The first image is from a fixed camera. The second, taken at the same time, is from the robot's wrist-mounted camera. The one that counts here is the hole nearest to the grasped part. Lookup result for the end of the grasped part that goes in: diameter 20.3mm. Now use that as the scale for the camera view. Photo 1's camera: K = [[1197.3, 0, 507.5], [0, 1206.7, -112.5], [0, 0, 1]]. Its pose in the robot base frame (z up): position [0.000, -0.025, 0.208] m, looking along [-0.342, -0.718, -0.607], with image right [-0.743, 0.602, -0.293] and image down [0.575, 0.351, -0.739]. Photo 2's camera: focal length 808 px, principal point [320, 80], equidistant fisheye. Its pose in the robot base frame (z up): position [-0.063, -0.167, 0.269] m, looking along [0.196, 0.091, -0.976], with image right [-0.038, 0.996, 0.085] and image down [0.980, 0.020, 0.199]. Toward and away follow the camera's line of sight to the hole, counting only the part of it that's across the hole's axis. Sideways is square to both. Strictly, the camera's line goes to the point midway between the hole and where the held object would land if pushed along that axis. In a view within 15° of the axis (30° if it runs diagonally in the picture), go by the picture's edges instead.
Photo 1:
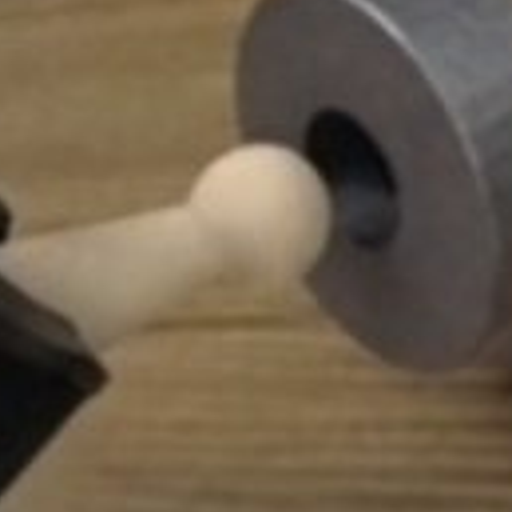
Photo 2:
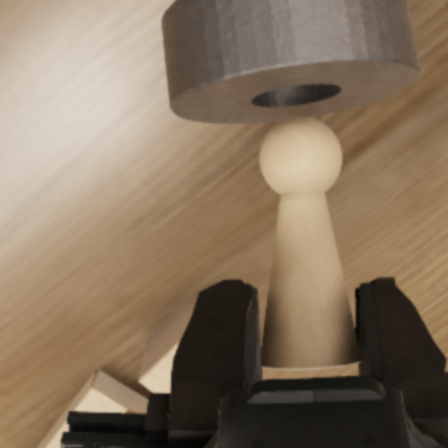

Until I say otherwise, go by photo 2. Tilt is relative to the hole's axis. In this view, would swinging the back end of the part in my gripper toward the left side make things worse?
Yes
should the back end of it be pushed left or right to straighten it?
right
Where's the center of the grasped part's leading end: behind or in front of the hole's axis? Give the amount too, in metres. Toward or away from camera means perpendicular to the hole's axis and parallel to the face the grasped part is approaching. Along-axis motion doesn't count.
0.001 m in front
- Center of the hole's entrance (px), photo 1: [350, 179]
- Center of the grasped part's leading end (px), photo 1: [320, 191]
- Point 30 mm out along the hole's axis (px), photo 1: [175, 271]
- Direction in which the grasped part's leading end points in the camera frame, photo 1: [0.77, -0.21, 0.60]
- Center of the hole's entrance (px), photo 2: [296, 96]
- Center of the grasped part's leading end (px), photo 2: [298, 117]
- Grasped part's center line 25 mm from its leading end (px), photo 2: [303, 218]
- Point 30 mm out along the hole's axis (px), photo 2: [313, 215]
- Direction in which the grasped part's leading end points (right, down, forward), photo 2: [-0.05, -0.97, 0.24]
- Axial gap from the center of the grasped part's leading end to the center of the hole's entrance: 0.006 m
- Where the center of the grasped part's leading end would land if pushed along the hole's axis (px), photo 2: [295, 95]
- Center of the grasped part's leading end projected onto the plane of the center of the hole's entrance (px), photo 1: [349, 176]
